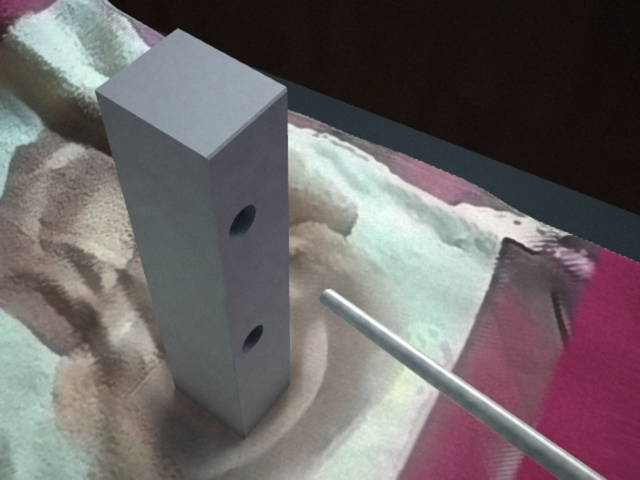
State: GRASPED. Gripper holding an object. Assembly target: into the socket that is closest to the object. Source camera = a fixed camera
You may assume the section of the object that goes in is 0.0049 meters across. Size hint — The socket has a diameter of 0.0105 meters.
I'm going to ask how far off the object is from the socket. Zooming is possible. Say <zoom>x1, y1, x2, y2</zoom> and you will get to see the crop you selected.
<zoom>210, 150, 450, 390</zoom>
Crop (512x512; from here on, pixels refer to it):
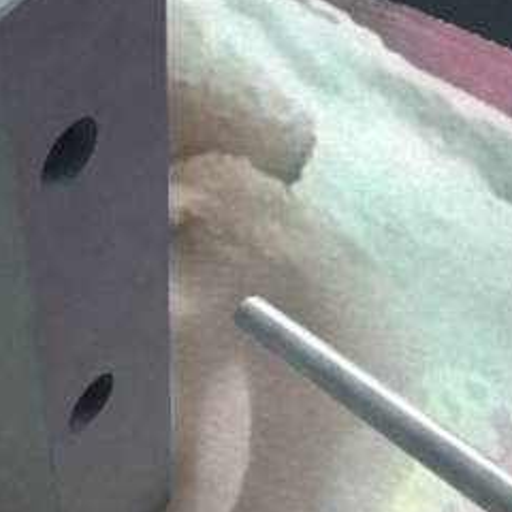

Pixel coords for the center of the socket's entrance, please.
[69, 155]

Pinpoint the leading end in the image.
[241, 308]

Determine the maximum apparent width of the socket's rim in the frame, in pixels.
88 px

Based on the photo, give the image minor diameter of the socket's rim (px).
37 px

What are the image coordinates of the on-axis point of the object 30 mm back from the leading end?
[448, 455]

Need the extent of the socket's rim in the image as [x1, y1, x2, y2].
[41, 116, 97, 193]

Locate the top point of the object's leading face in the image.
[253, 292]

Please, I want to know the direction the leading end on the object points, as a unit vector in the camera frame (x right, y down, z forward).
[-0.79, -0.55, 0.28]

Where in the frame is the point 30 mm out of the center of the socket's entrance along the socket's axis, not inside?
[270, 282]

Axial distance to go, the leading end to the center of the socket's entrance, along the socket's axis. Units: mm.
26.2 mm

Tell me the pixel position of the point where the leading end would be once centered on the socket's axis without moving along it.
[244, 265]

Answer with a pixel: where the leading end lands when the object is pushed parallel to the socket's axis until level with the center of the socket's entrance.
[73, 200]

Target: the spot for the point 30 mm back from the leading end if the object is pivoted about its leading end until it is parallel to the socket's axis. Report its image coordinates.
[453, 443]

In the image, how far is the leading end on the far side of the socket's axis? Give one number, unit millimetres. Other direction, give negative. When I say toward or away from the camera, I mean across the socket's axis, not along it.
8.1

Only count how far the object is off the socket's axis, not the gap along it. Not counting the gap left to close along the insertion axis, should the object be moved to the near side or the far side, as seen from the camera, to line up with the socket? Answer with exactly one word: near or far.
near

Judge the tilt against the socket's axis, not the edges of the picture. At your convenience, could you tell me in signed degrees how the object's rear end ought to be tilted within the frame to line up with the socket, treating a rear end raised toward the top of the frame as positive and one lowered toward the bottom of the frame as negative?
+3°

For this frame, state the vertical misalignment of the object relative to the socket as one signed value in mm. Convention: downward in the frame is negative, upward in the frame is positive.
-4.4 mm

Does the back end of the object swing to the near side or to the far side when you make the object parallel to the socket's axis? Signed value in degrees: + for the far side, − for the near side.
-4

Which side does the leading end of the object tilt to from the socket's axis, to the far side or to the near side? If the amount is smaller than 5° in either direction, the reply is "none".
none

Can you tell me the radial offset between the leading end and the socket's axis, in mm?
9.2 mm
